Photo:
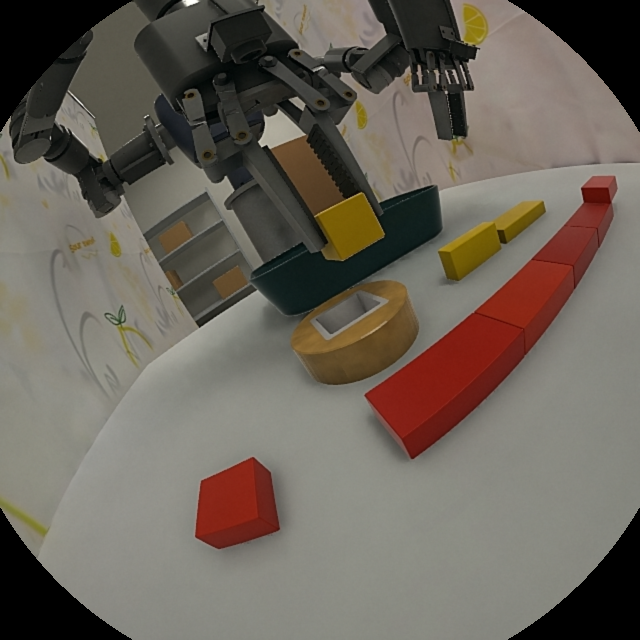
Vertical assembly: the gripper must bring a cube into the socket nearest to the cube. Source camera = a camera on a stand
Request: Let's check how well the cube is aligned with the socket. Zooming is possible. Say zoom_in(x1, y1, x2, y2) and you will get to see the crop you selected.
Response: zoom_in(230, 140, 460, 370)
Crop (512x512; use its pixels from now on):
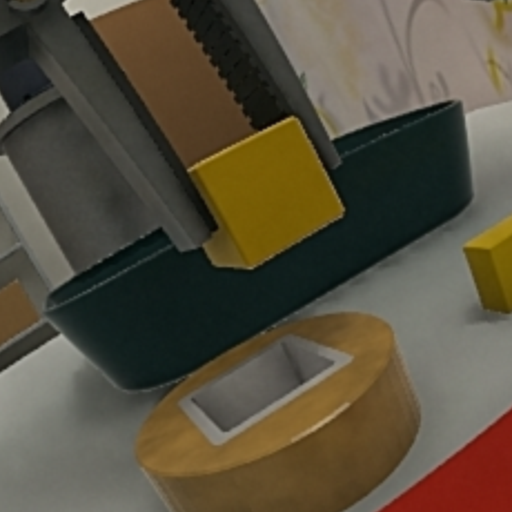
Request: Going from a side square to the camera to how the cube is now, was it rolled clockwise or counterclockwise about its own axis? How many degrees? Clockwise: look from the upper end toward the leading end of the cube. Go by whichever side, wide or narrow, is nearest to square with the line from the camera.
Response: counterclockwise, 20 degrees
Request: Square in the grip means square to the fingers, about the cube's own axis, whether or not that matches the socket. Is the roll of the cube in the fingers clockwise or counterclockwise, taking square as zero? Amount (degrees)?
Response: 0 degrees
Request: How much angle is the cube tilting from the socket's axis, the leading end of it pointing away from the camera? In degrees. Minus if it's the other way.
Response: 0
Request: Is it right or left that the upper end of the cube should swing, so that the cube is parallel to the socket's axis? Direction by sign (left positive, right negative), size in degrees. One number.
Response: -1
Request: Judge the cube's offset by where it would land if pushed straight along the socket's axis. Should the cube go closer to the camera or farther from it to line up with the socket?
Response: Closer
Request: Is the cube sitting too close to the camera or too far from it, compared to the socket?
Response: Too far
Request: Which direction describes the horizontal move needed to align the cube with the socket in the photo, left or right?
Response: Left
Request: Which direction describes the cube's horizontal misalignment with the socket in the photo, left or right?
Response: Right
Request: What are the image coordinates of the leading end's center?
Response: (276, 242)
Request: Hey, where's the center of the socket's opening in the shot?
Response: (257, 381)
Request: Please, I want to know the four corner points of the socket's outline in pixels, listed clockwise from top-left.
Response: (189, 398), (283, 341), (337, 362), (224, 434)
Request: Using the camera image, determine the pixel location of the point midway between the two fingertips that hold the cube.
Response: (254, 199)
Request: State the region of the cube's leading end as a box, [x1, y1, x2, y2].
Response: [213, 213, 348, 271]
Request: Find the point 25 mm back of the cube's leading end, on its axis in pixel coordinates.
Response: (230, 156)
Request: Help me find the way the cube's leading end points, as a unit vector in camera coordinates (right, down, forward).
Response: [0.48, 0.81, 0.34]
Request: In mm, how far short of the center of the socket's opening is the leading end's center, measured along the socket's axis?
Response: 28.3 mm
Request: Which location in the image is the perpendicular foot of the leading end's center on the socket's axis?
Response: (206, 284)
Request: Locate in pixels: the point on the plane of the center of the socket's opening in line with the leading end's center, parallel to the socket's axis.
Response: (321, 336)
